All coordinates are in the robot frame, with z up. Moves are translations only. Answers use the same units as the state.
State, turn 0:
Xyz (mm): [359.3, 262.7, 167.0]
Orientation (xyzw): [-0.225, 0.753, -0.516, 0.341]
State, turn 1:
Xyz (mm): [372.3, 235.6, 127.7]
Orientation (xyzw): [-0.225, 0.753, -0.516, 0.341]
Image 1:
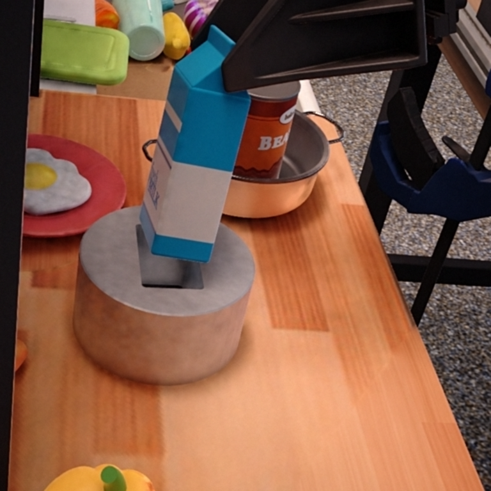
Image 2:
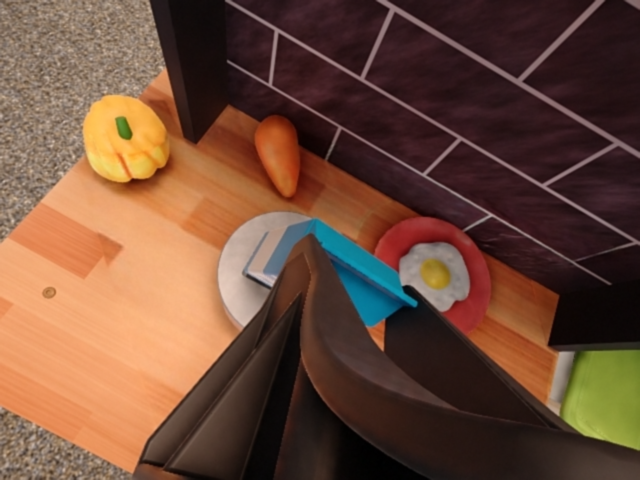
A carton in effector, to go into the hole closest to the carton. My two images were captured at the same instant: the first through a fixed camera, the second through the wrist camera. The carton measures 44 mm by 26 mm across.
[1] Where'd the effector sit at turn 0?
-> [359.3, 262.7, 167.0]

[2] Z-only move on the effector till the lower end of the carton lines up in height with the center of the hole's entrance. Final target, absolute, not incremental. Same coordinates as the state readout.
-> [372.3, 235.6, 119.2]
